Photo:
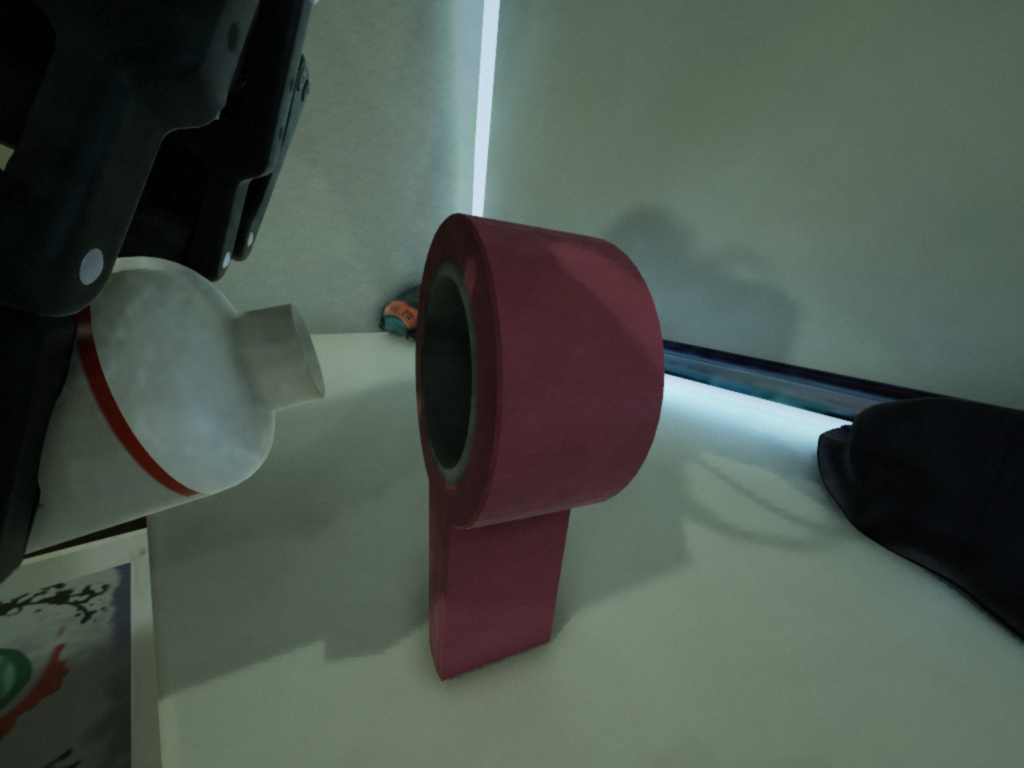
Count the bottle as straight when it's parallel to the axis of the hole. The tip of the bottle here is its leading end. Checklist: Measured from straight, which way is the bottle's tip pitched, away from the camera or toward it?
The tip is pitched 4° toward the camera.

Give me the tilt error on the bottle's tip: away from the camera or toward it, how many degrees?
Toward the camera, 4°

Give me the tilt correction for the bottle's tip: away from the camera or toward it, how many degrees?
Away from the camera, 4°

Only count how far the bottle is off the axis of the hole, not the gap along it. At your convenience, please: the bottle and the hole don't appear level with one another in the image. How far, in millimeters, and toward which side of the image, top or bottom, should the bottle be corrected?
Toward the bottom, 4.6 mm

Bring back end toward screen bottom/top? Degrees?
Toward screen top, 15°

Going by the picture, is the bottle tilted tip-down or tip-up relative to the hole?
tip-up
